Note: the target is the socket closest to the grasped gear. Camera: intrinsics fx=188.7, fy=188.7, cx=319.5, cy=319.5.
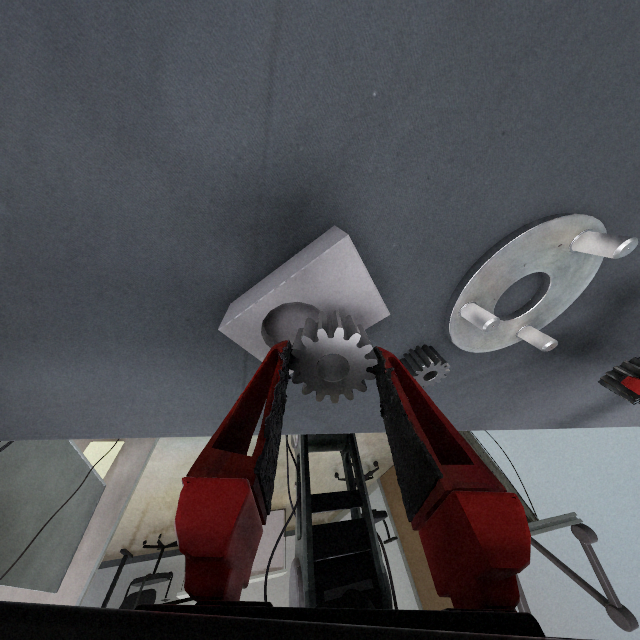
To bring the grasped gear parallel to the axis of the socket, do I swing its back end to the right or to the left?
right
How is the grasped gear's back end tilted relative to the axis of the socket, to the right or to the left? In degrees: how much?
8 degrees left
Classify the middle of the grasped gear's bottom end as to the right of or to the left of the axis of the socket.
right
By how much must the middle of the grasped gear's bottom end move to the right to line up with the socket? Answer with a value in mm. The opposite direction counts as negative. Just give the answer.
-20.2
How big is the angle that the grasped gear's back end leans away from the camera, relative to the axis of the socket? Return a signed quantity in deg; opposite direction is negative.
-16
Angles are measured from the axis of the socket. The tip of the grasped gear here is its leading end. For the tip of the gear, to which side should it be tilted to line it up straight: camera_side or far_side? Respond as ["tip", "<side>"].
["tip", "camera_side"]
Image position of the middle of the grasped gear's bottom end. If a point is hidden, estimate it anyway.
x=330, y=343
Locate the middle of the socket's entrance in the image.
x=295, y=331
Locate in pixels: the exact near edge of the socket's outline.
x=288, y=302
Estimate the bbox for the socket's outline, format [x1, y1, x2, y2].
[261, 301, 328, 355]
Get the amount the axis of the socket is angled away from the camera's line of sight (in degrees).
37
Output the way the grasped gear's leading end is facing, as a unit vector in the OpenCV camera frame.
[0.02, -0.34, 0.94]
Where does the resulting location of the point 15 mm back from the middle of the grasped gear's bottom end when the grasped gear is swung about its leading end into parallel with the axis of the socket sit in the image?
x=336, y=362
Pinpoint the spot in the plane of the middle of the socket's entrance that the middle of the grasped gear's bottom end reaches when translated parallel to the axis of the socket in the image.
x=325, y=326
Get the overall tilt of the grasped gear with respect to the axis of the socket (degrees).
17
